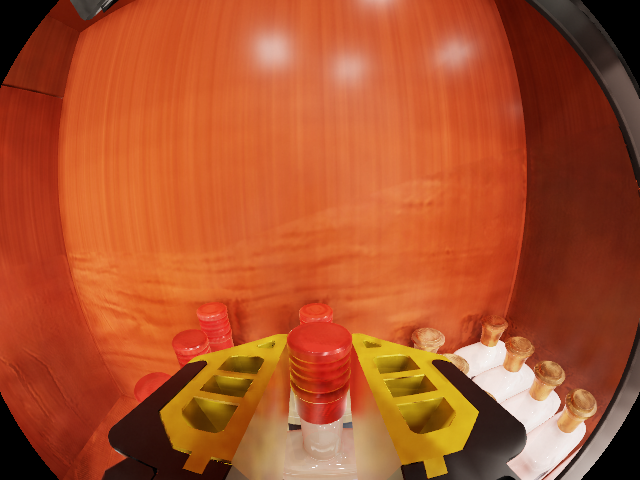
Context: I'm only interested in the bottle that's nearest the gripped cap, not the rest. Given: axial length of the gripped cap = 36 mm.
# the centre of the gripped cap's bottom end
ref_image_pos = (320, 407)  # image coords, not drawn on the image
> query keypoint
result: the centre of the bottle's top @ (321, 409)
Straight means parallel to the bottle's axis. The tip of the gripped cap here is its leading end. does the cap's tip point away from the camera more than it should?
no

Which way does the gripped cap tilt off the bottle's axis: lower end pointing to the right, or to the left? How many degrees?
left, 1°

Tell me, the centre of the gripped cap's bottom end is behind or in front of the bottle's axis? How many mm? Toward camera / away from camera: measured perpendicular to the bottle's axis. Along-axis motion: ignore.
behind, 0.3 mm
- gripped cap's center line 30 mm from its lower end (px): (319, 350)
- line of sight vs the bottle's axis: 37°
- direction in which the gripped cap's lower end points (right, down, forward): [0.02, 0.99, 0.15]
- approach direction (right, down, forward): [0.02, 0.97, 0.22]
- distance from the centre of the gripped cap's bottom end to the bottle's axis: 0.4 mm
